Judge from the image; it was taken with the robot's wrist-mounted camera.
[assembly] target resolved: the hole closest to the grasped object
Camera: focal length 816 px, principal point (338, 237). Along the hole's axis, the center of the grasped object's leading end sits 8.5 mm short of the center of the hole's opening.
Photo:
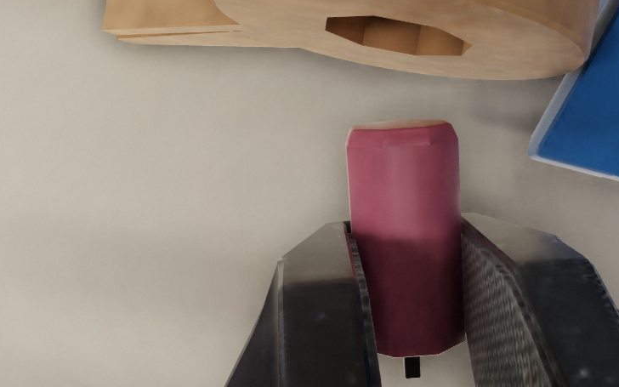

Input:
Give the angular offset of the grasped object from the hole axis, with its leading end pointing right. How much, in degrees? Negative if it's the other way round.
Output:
-13
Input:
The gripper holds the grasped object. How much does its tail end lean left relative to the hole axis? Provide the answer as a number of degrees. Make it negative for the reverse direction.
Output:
-13
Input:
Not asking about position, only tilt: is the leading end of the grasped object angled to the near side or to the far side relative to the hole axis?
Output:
near side
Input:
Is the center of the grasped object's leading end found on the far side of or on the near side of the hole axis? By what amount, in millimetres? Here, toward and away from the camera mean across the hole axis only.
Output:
far side, 6.9 mm
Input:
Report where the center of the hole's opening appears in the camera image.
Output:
(396, 37)
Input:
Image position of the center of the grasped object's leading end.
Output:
(399, 123)
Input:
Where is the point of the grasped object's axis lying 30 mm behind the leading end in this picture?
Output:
(411, 361)
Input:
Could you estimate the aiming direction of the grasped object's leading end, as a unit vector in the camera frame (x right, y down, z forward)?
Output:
[-0.07, -0.97, -0.21]
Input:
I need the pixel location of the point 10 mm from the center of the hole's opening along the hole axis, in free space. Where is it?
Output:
(380, 127)
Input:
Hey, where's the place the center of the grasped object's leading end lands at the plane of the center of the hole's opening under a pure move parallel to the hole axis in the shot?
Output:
(412, 52)
